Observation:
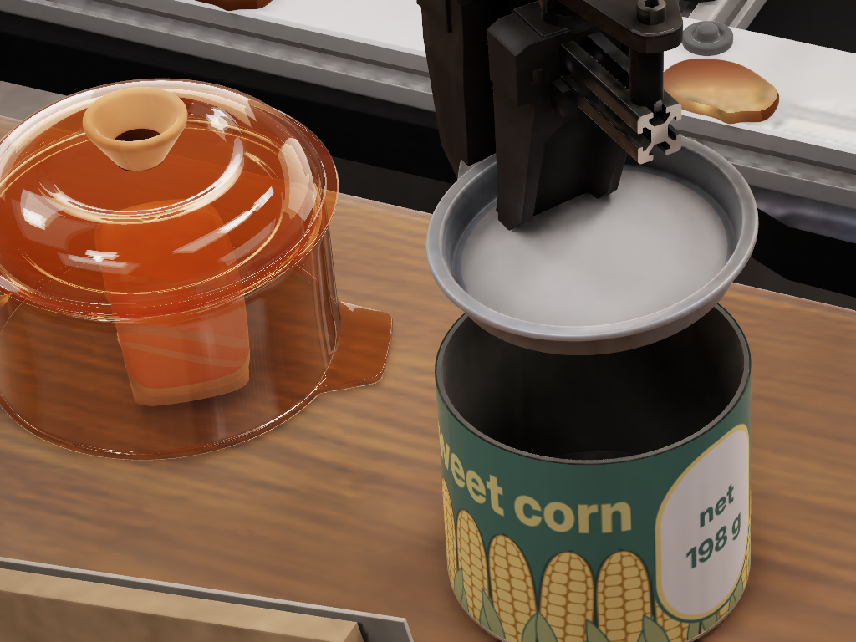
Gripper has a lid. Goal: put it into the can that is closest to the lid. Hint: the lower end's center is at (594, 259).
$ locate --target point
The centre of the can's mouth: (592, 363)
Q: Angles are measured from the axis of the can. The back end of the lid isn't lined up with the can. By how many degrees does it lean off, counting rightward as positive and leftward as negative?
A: -4°
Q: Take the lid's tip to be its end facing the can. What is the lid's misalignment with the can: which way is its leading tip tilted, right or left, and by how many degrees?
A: Right, 4 degrees
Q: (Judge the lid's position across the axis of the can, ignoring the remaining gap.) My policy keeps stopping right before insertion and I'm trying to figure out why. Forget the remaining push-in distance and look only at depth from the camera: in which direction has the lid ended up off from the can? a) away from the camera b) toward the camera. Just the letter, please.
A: a
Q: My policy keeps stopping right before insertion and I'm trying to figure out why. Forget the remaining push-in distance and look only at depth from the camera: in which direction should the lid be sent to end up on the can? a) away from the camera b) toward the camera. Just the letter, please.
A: b
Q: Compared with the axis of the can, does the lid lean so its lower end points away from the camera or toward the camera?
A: away
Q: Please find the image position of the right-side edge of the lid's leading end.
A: (742, 246)
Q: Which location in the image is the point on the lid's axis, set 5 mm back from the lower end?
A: (592, 240)
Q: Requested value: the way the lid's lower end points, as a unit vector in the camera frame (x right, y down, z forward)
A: [0.13, 0.76, 0.64]
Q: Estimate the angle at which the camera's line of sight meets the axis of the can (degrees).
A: 52 degrees
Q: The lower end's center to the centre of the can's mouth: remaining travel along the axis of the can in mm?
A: 22.6 mm
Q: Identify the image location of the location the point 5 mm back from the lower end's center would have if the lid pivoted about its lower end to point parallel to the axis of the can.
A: (594, 239)
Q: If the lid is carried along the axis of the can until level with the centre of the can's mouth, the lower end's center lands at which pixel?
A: (597, 347)
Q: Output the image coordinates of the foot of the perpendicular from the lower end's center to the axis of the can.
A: (590, 275)
